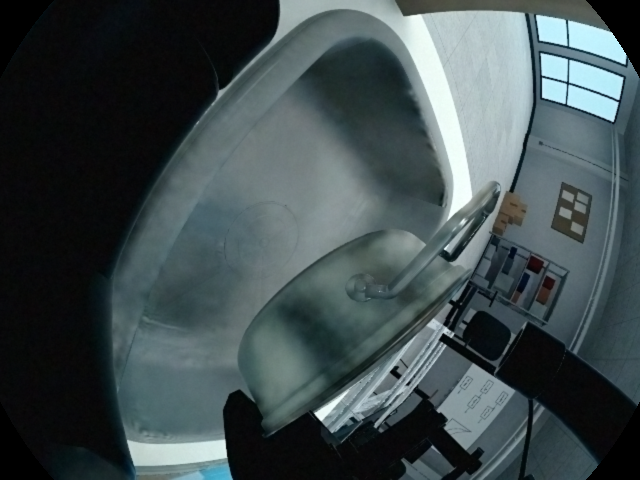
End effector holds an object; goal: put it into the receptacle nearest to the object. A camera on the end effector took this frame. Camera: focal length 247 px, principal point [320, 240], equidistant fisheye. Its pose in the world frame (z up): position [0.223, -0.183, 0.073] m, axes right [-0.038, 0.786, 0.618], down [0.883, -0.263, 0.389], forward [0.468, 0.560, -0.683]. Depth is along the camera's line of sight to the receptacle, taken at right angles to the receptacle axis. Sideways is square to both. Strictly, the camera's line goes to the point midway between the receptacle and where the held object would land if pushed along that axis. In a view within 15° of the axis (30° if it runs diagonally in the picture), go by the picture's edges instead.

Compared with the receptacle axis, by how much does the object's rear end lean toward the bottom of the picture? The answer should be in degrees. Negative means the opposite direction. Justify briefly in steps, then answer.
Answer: Leading end at [329, 306]
30 mm back along its center line: [375, 362]
If it were straight, that would be at [383, 350]
The difference has a component of 14.2 px toward the bottom of the picture
At about 2.67 px/mm, that's 14.2 / 2.67 = 5.3 mm
Its rear end leans asin(5.3 / 30) = 10° that way, so its leading end points toward the top of the picture
Answer: 10
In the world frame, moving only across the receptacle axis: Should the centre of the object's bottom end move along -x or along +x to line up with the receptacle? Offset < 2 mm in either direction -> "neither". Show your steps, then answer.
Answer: Move toward the bottom of the picture ≈ 0.2 mm, along [0.59, -0.81, 0.00]
Move to the far side ≈ 15.0 mm, along [0.81, 0.59, 0.00]
x: 0.2 × 0.59 + 15.0 × 0.81 = 12.3 mm
Answer: +x
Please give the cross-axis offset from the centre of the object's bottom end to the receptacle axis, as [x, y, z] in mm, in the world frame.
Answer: [12.2, 8.6, 0.0]
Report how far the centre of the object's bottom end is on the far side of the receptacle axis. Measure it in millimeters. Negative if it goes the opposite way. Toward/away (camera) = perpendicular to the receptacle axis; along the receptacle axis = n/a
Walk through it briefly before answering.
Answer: Leading end at [329, 306], receptacle at [326, 305]
Gap along the axis ≈ 11.4 mm
Pushed straight in, it lands at [313, 292]
Its miss has a component of 18.0 px to the near side
Scale that way ≈ 1.2 px/mm
Offset = 18.0 / 1.2 = 15.0 mm
Answer: -15.0
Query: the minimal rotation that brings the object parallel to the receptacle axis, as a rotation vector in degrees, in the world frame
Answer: [-1, -16, 0]
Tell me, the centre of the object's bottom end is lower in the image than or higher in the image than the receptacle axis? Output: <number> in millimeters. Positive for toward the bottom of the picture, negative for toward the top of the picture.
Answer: -0.2
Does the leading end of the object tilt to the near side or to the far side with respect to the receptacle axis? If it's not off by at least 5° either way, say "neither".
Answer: near side
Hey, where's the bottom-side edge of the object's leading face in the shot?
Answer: [256, 362]
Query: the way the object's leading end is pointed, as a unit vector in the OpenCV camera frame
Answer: [-0.57, -0.63, 0.53]
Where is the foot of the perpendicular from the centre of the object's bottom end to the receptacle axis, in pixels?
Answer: [342, 318]
